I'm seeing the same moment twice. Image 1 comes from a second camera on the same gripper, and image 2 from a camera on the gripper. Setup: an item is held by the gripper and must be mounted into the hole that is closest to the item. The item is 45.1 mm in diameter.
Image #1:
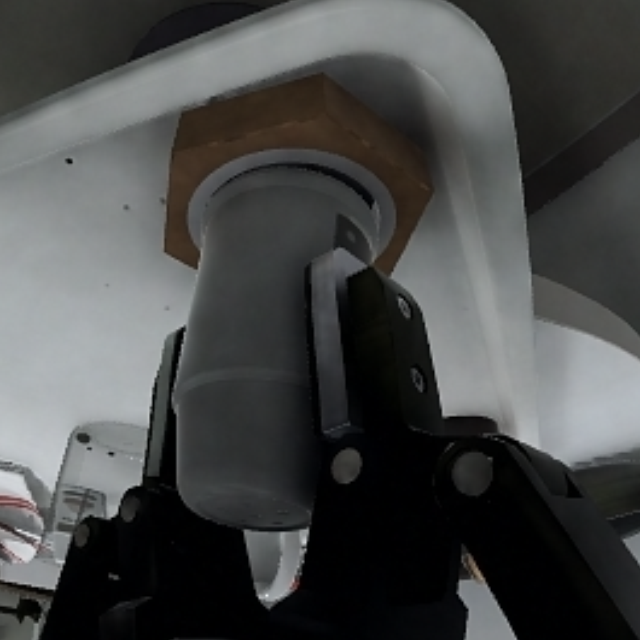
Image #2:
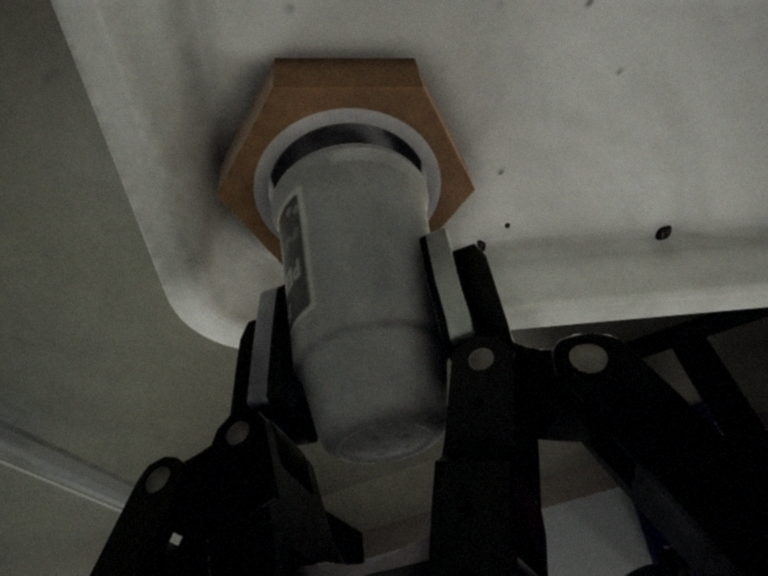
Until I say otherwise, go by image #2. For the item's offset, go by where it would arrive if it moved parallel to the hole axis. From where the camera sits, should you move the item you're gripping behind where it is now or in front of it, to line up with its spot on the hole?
In front

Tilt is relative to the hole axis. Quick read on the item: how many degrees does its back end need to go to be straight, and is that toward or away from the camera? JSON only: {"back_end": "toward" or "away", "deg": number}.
{"back_end": "toward", "deg": 6.9}

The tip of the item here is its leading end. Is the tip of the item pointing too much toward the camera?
Yes

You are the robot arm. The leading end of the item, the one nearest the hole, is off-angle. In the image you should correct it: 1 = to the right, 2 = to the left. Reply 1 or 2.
1

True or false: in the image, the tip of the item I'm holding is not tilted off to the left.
False

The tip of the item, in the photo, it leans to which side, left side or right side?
left
